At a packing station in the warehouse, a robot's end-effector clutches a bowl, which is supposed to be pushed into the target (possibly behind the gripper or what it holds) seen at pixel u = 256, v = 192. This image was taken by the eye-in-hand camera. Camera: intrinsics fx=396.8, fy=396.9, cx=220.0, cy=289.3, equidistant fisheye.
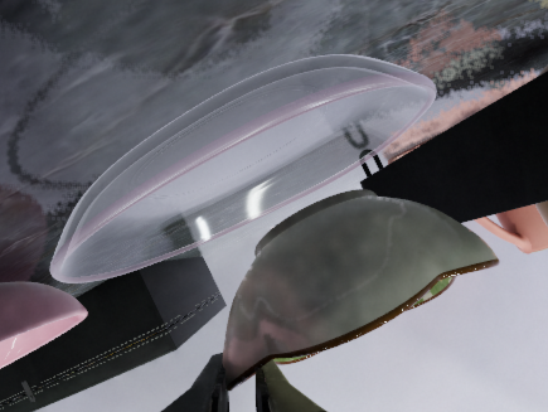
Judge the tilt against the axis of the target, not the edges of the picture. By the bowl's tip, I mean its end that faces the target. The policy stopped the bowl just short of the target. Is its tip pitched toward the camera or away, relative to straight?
Its tip is pitched away from the camera.
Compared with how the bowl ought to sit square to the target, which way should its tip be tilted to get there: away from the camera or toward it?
Toward it
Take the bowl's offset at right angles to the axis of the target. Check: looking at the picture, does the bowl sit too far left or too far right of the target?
Too far right
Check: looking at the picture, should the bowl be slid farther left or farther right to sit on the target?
Farther left
